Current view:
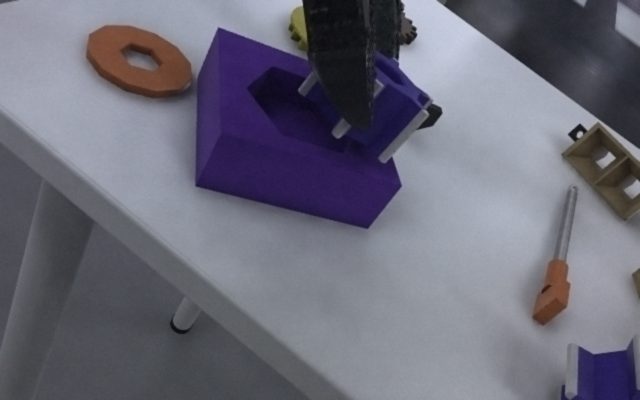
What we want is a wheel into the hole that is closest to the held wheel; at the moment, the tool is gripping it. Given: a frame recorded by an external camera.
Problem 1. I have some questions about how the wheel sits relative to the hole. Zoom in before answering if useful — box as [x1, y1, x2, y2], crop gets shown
[170, 0, 490, 320]
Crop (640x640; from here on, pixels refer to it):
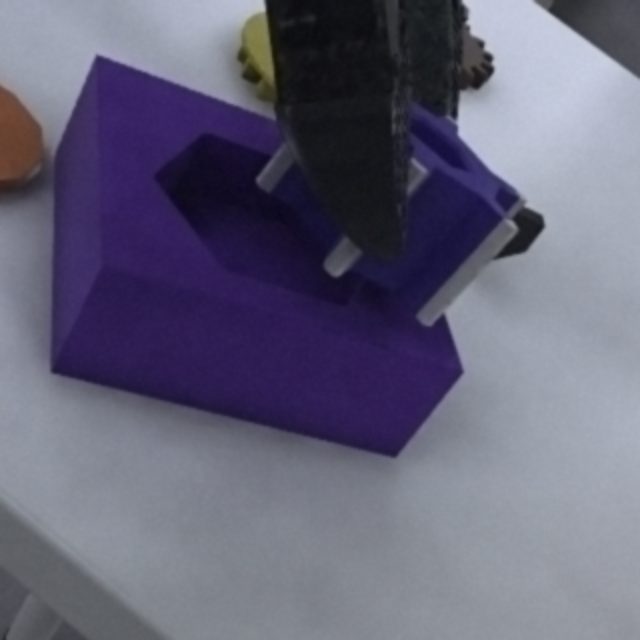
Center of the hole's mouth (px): (272,215)
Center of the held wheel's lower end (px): (355,238)
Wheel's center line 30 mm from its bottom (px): (421,159)
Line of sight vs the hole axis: 60.0 degrees
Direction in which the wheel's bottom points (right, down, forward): [-0.59, 0.67, 0.45]
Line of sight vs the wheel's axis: 71.2 degrees
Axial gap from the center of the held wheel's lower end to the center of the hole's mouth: 9.4 mm
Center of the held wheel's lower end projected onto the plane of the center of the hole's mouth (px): (340,261)
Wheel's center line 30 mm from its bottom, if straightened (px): (407,157)
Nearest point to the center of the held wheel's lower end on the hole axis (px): (287,191)
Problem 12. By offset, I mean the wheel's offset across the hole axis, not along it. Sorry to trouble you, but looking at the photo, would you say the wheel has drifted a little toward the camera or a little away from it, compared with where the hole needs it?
toward
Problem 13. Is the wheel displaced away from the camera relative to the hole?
No
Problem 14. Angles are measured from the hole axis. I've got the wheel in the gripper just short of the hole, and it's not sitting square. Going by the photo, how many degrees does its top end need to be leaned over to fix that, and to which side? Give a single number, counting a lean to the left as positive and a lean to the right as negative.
7.1°
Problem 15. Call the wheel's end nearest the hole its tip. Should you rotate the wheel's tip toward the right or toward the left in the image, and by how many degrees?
Toward the right, 7.1°
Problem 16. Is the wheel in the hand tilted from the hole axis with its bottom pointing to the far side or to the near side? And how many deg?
Near side, 9.6 degrees
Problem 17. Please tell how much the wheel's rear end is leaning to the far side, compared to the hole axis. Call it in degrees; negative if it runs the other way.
9.6
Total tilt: 11.9 degrees
